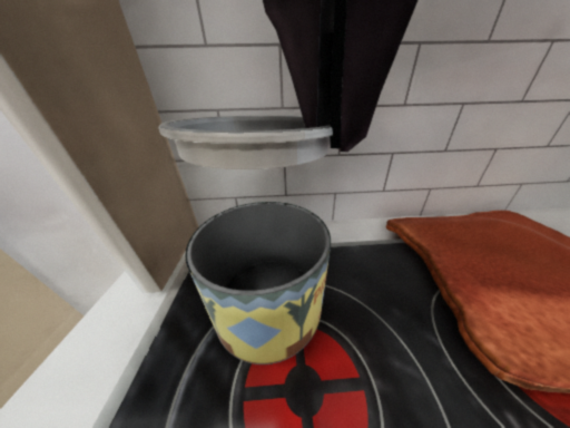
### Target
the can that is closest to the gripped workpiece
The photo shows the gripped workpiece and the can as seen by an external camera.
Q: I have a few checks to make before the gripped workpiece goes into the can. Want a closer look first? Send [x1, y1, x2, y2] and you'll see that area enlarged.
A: [120, 80, 380, 340]
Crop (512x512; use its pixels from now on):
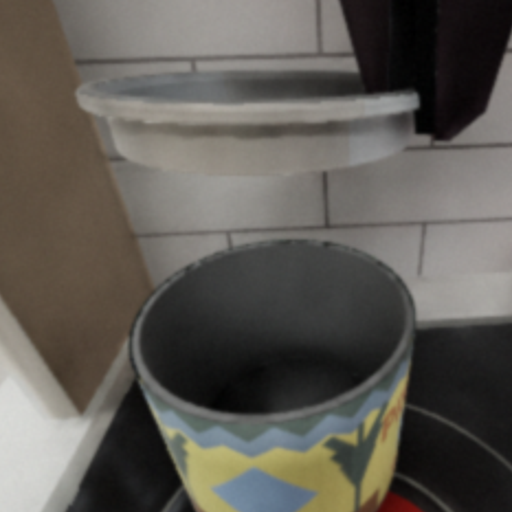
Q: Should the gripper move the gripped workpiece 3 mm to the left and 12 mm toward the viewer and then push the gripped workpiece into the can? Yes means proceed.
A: Yes. It's already straight, so go ahead.
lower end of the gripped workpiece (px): (271, 133)
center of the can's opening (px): (277, 301)
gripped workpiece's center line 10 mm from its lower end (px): (266, 79)
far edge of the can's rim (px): (272, 243)
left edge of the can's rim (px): (143, 317)
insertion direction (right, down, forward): [0.02, 0.85, 0.52]
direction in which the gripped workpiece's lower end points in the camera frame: [0.00, 0.85, 0.53]
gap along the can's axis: 35 mm
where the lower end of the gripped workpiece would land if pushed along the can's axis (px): (284, 273)
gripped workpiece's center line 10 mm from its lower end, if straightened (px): (265, 79)
